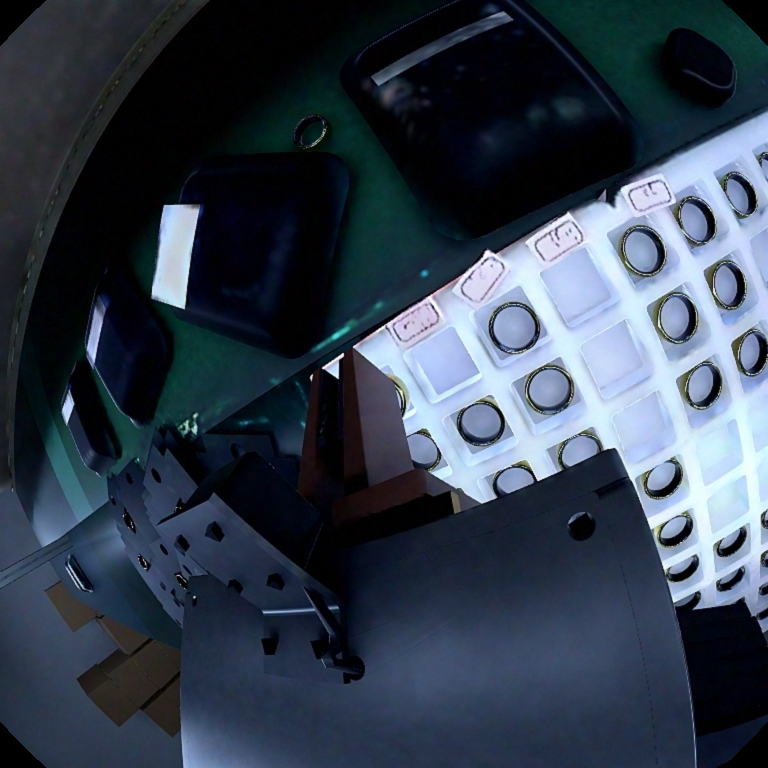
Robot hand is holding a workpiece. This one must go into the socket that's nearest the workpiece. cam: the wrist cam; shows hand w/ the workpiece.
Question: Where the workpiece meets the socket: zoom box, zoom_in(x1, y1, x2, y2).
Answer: zoom_in(300, 270, 500, 470)
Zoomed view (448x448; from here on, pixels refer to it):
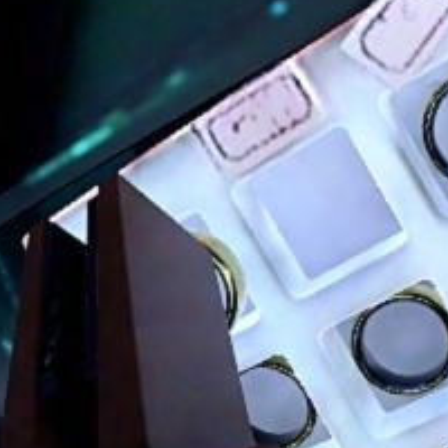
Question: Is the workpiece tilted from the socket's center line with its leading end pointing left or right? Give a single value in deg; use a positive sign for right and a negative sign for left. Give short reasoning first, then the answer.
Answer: Leading end at (189, 285)
10 mm back along its center line: (172, 300)
If it were straight, that would be at (170, 299)
The difference has a component of 1.3 px right
At about 5.07 px/mm, that's 1.3 / 5.07 = 0.3 mm
Its tail end leans asin(0.3 / 10) = 2° that way, so its leading end points left
=> -2
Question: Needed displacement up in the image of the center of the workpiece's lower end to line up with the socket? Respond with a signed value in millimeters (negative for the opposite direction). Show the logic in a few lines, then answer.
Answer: Leading end at (189, 285), socket at (179, 291)
Gap along the axis ≈ 14.3 mm
Pushed straight in, it lands at (213, 268)
Its miss has a component of 27.0 px up in the image
Scale that way ≈ 4.48 px/mm
Offset = 27.0 / 4.48 = 6.0 mm
=> -6.0
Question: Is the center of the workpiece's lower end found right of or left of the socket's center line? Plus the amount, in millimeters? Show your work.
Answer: Leading end at (189, 285), socket at (179, 291)
Gap along the axis ≈ 14.3 mm
Pushed straight in, it lands at (213, 268)
Its miss has a component of 34.5 px right
Scale that way ≈ 4.39 px/mm
Offset = 34.5 / 4.39 = 7.9 mm
=> Right, 7.9 mm
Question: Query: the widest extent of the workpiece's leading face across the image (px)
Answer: 119 px
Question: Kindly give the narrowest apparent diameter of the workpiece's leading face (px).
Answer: 107 px
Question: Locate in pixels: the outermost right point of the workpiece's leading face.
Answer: (247, 291)
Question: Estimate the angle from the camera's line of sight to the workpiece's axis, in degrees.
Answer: 25°
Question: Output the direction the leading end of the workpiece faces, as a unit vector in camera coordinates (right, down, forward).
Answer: [0.33, -0.24, 0.91]
